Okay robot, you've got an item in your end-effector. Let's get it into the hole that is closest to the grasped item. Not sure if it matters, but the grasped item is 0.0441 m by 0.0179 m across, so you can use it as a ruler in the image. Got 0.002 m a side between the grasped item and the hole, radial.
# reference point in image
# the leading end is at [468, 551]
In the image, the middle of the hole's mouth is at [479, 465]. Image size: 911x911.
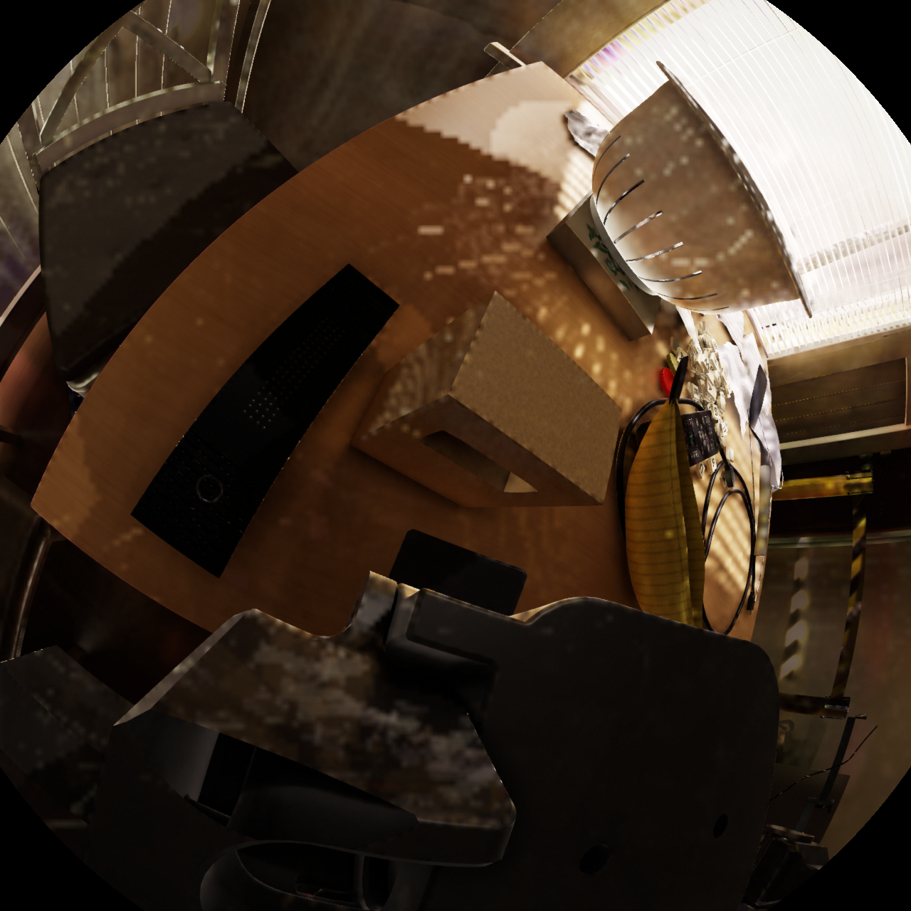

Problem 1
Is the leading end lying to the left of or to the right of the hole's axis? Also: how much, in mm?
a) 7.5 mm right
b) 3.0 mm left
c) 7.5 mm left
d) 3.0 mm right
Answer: a
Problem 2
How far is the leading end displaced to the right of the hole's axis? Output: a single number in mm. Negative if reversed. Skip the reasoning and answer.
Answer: 7.5
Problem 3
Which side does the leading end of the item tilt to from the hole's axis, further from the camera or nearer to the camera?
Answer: nearer
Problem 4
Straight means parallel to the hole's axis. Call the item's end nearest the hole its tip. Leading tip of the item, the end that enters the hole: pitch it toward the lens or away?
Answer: Away
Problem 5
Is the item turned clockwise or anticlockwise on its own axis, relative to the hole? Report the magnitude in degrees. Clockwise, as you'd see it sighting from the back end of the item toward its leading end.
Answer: anticlockwise, 38°
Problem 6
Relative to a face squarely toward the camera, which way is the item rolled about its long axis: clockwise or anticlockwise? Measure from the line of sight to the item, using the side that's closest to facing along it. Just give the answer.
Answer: anticlockwise
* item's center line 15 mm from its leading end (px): [453, 590]
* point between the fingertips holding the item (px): [371, 757]
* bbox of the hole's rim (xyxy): [415, 429, 540, 493]
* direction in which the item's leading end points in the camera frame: [0.36, -0.89, 0.29]
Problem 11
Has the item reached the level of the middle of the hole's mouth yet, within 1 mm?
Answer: no
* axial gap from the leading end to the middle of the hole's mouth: 32.1 mm
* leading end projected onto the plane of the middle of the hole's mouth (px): [497, 472]
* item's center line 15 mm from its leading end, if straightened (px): [454, 590]
